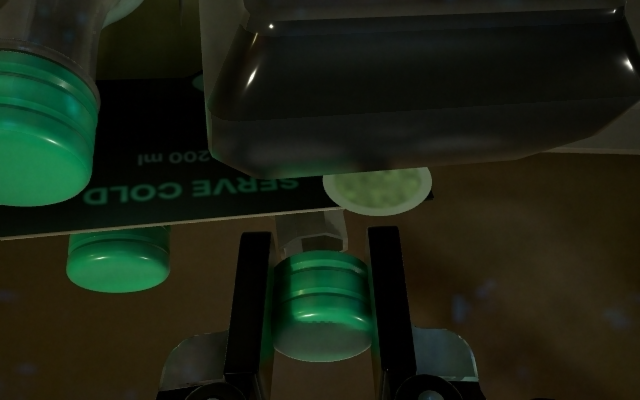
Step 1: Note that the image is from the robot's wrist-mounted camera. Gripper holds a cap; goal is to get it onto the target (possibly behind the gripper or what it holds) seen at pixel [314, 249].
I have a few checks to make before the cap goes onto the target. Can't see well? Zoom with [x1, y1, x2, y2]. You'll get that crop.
[170, 150, 420, 400]
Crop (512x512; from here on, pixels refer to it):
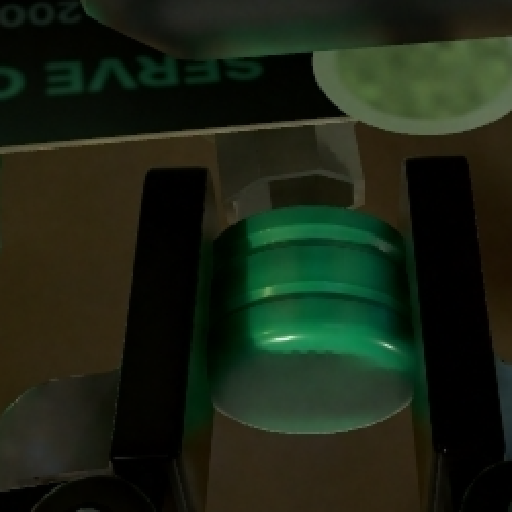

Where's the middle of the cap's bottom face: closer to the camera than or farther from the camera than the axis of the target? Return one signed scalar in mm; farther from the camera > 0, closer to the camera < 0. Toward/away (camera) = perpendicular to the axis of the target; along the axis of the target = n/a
-9.4

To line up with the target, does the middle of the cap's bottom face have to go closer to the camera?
no

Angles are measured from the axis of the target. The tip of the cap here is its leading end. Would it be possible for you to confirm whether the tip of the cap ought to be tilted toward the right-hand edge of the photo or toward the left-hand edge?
It ought to be tilted toward the left-hand edge.

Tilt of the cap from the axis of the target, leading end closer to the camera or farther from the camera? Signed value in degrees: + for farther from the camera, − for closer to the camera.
13

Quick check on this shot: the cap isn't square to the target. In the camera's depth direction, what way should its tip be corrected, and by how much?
Toward the camera, 13°
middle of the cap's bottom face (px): [309, 264]
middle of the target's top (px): [295, 202]
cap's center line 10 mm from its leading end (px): [310, 338]
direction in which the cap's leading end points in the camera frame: [-0.02, -0.75, 0.66]
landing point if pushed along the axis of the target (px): [295, 173]
